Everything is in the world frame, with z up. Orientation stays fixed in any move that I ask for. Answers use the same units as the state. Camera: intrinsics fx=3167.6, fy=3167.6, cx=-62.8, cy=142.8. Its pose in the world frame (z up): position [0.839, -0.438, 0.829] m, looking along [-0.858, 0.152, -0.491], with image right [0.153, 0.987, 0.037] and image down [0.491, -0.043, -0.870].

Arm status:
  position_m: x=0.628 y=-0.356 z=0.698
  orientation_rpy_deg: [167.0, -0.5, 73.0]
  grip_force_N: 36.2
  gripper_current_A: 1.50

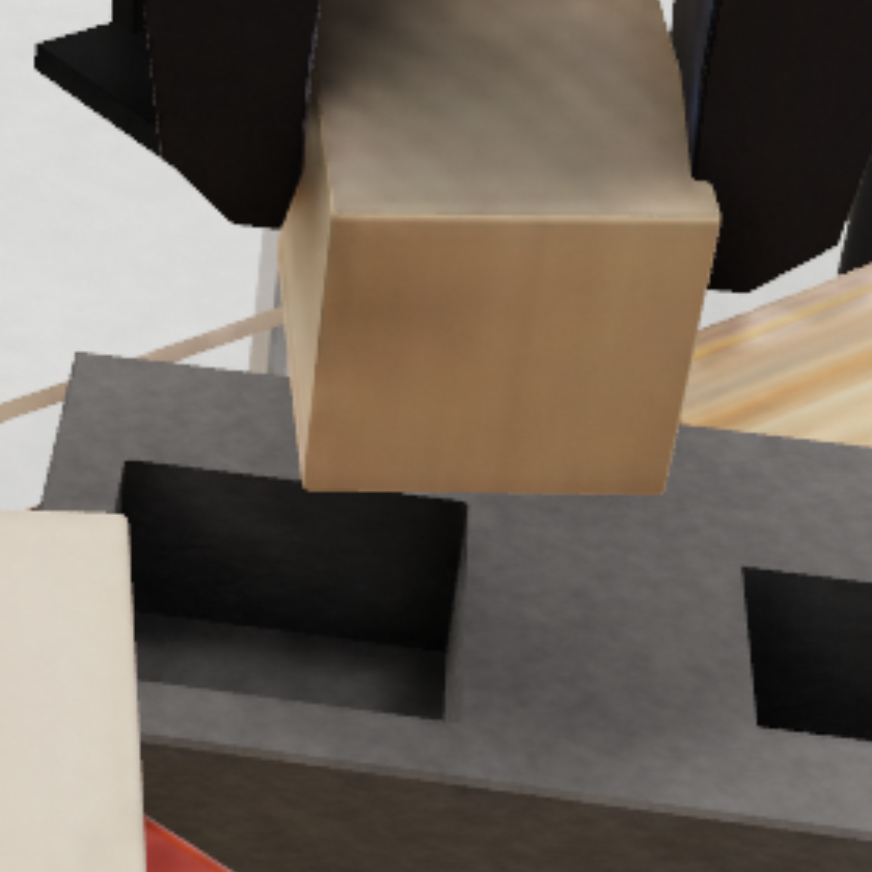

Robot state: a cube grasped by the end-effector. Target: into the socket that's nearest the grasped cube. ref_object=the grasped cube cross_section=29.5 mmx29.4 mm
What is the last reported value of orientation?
[167.0, -0.5, 73.0]

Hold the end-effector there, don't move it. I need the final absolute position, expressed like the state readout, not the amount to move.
x=0.628 y=-0.356 z=0.698
